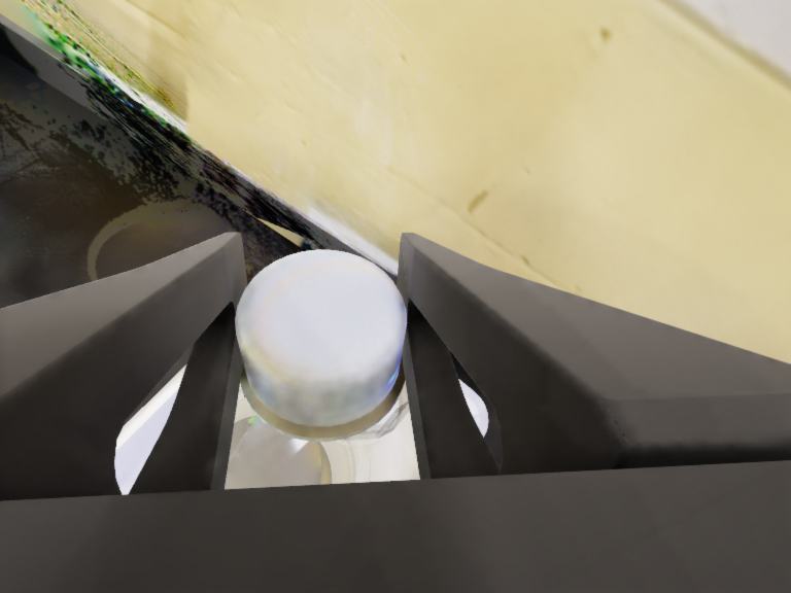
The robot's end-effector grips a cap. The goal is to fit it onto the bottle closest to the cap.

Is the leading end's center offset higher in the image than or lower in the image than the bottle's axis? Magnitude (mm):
Lower, 4.8 mm
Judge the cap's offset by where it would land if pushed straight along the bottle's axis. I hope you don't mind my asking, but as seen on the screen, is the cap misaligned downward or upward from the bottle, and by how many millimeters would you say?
Downward, 4.8 mm
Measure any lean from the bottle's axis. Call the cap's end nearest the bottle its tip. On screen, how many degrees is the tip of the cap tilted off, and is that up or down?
15.1°, down
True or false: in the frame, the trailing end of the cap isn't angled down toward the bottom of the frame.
True
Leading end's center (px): x=324, y=363
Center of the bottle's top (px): x=371, y=383
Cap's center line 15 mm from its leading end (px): x=322, y=318
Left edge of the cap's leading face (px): x=239, y=366
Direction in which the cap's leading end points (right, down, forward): [-0.08, 0.63, 0.77]
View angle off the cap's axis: 31.9 degrees
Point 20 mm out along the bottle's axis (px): x=395, y=361
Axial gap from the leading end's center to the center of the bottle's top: 29.3 mm
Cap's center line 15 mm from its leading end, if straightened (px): x=340, y=340
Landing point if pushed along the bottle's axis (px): x=301, y=397
